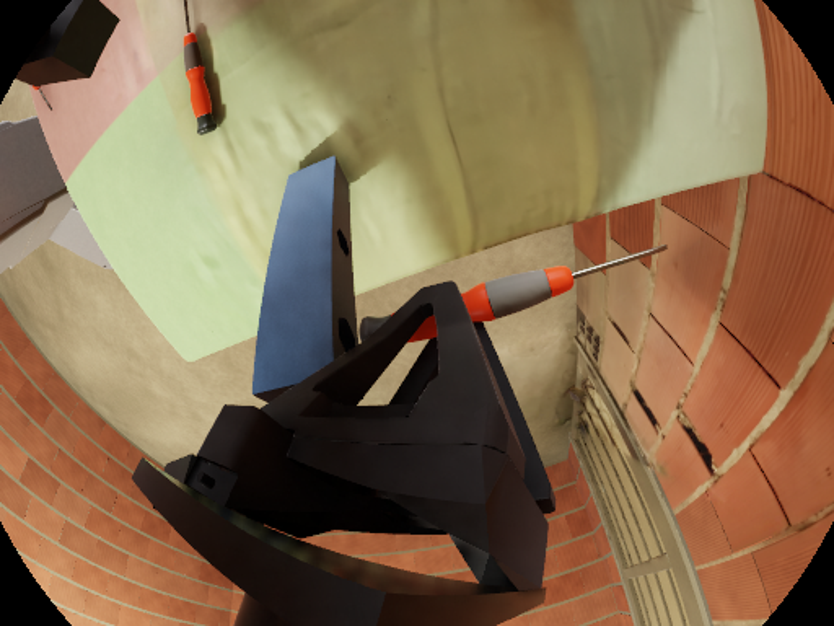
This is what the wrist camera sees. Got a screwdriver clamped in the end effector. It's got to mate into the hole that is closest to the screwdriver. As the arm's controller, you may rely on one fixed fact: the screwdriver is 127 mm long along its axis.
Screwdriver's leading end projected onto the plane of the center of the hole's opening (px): (348, 342)
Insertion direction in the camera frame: [-0.95, 0.28, 0.11]
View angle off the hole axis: 71°
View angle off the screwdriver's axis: 62°
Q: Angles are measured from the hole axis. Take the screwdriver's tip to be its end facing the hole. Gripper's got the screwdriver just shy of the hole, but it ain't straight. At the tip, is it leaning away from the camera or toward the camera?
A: Away
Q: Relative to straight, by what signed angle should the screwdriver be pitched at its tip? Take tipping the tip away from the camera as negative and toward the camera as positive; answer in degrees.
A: +12°
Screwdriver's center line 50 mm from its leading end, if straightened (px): (482, 303)
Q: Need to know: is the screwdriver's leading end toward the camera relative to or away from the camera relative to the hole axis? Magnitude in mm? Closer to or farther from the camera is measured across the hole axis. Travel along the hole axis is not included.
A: Away, 0.1 mm
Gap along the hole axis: 8.0 mm
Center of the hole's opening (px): (347, 337)
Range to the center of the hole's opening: 13.7 cm
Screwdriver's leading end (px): (366, 337)
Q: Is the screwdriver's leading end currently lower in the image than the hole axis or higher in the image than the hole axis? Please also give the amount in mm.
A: Lower, 2.3 mm
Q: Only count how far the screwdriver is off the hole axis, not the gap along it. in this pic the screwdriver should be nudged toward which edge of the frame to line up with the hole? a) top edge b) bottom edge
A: a
